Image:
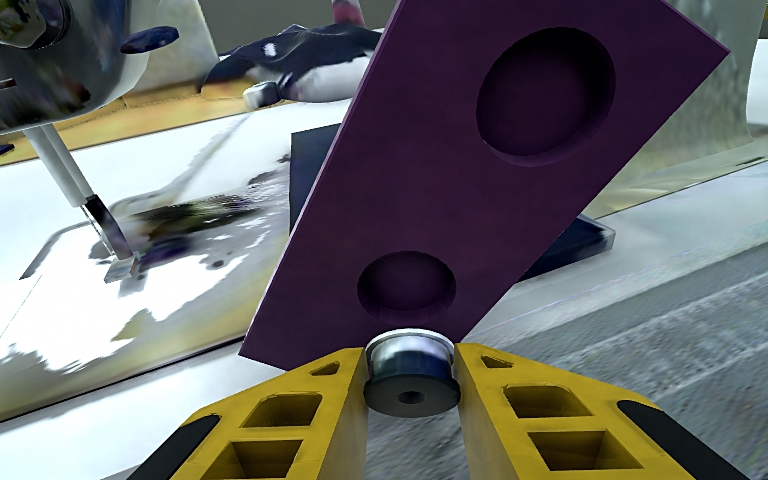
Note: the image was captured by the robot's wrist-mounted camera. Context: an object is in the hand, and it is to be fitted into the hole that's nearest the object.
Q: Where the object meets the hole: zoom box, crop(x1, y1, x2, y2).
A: crop(280, 190, 500, 410)
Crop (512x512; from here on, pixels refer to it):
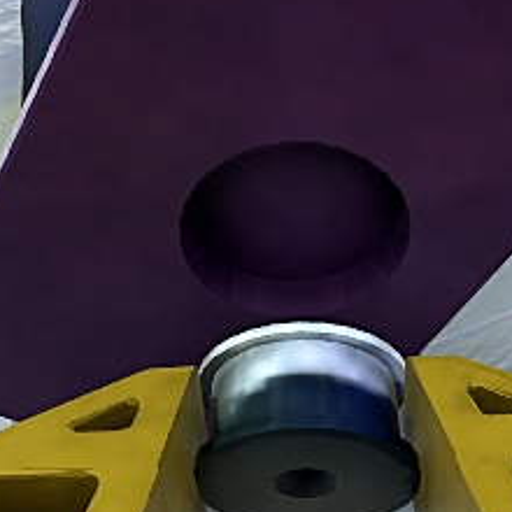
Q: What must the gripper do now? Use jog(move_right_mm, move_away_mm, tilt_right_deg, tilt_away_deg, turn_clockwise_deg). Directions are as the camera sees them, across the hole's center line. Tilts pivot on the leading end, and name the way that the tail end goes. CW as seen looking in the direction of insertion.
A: jog(-0.1, -3.5, 1, -9, 0)
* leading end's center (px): [302, 382]
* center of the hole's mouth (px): [294, 235]
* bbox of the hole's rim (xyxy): [179, 142, 410, 316]
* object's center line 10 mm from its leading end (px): [305, 475]
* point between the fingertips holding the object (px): [302, 403]
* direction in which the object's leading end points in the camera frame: [0.02, -0.69, 0.73]
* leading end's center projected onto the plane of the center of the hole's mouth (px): [296, 257]
